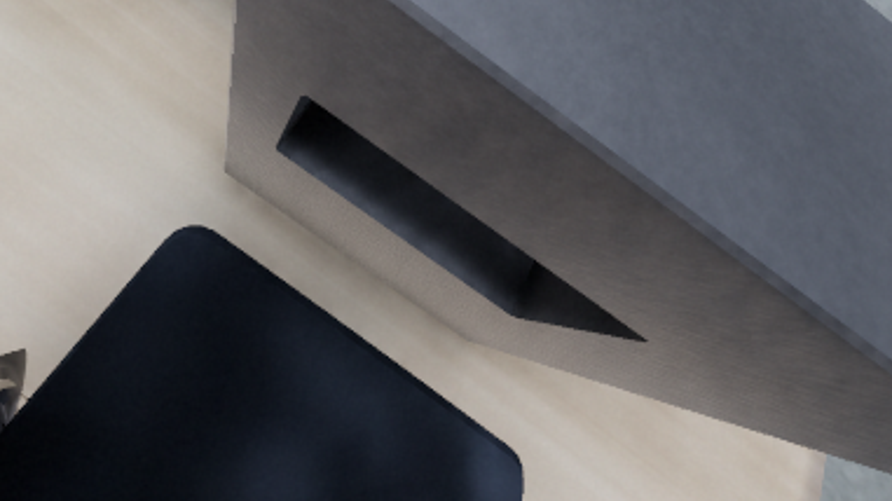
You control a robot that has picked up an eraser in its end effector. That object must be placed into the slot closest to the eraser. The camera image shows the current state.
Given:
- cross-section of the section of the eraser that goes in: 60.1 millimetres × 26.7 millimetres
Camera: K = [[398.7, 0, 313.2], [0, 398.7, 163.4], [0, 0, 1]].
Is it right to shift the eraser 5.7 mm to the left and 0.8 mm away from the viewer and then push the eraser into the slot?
No. That move goes the wrong way. Roll the eraser 4° anticlockwise, as seen from its rear end. Shift the eraser 5.7 mm to the right and 0.8 mm away from the viewer. Then guide it straight in.

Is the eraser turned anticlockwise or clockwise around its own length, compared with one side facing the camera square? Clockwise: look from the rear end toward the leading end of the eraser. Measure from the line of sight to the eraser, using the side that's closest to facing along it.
Clockwise

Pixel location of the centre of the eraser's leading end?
(340, 322)

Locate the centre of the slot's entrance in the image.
(431, 229)

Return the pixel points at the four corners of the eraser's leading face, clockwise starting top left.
(194, 215), (532, 460), (426, 386), (196, 220)

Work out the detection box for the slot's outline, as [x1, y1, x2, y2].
[274, 92, 651, 343]

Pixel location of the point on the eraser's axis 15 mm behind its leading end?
(285, 413)

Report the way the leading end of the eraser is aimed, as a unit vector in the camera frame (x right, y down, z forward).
[0.56, -0.78, 0.29]

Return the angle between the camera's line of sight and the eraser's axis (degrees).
89

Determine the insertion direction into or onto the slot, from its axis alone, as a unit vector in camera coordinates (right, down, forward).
[0.53, -0.78, 0.32]

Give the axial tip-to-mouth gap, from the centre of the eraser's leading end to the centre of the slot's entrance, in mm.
21.4

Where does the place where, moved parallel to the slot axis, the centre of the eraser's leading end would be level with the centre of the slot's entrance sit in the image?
(402, 212)
